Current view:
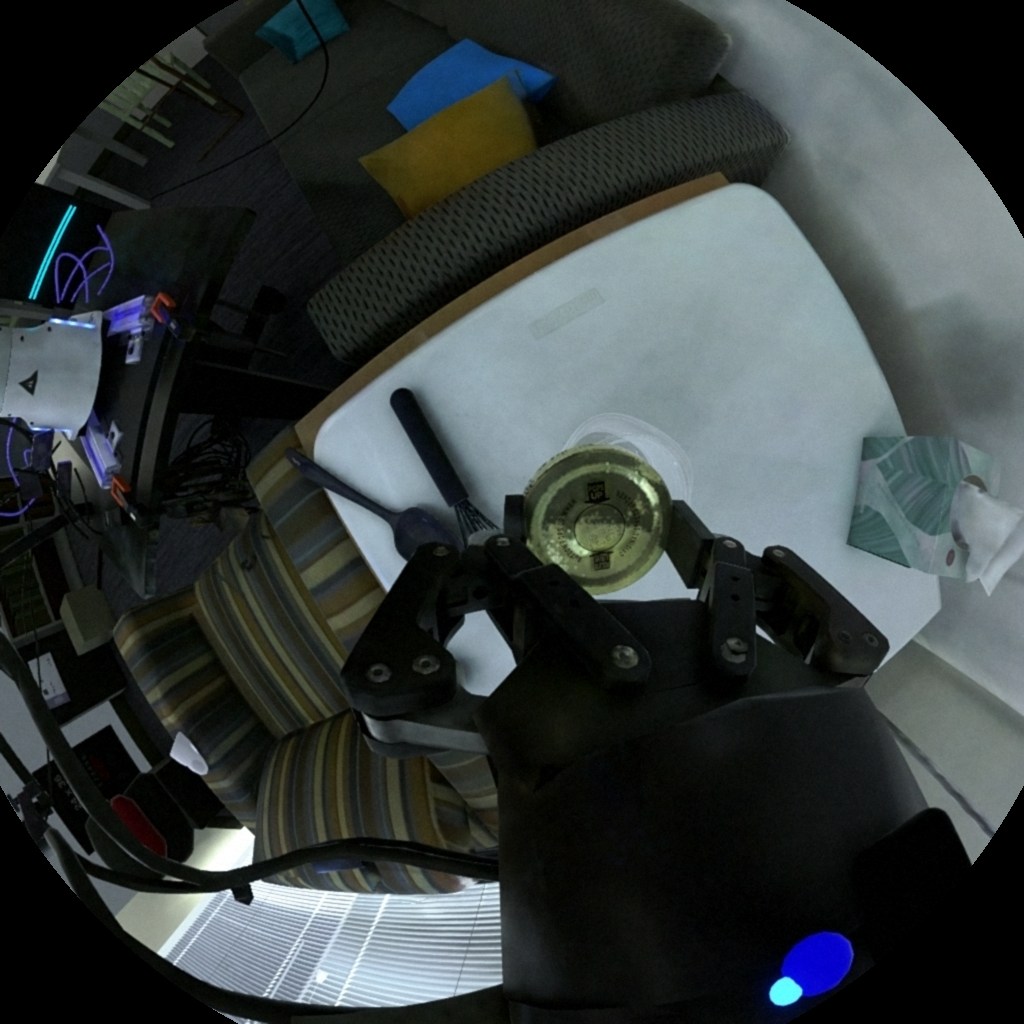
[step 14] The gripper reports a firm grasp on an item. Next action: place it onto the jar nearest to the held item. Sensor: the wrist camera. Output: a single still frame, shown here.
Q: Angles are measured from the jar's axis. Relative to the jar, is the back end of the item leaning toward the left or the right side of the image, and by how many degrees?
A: Toward the right side, 8.0 degrees

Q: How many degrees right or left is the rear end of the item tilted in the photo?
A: 8.0° right.

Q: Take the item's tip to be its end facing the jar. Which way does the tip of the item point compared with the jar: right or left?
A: Left

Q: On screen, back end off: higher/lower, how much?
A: Lower, 13.3°

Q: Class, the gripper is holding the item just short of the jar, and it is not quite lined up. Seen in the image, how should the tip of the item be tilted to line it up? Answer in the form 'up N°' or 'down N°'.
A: down 13.3°

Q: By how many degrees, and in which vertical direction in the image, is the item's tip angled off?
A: 13.3° up

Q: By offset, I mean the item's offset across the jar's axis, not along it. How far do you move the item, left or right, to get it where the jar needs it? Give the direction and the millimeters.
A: 20 mm right

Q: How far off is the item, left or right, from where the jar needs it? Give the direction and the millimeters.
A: 20 mm left

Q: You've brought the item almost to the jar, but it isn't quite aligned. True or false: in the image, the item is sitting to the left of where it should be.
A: True

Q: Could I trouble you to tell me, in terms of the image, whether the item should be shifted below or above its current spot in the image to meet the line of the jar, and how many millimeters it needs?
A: Above, 7 mm

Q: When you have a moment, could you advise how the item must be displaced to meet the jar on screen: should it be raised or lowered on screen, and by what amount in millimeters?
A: Raised, 7 mm

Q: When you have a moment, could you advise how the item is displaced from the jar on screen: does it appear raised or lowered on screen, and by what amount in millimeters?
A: Lowered, 7 mm
